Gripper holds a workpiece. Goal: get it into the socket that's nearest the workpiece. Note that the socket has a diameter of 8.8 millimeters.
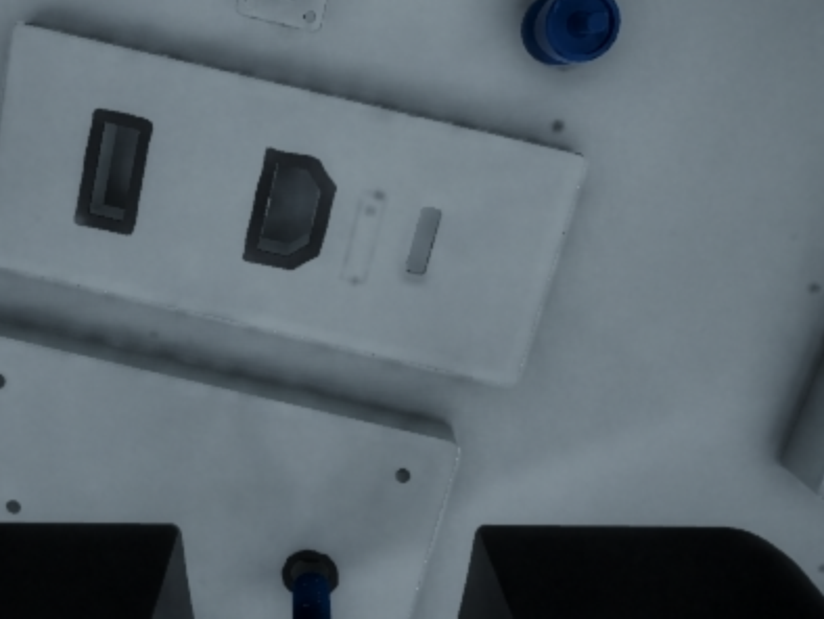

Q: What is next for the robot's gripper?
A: Shift the workpiece 2.0 mm to the near side. Then guide it straight in.
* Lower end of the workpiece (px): (310, 586)
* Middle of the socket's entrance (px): (310, 575)
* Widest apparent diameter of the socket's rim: 39 px
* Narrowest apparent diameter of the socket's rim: 34 px
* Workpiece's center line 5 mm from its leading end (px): (311, 602)
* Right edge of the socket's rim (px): (329, 576)
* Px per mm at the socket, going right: 4.4
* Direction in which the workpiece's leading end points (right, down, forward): [0.02, -0.18, 0.98]
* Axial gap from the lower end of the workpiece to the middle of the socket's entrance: 1.2 mm
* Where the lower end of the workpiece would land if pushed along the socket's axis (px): (310, 582)
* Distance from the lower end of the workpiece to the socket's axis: 2.0 mm
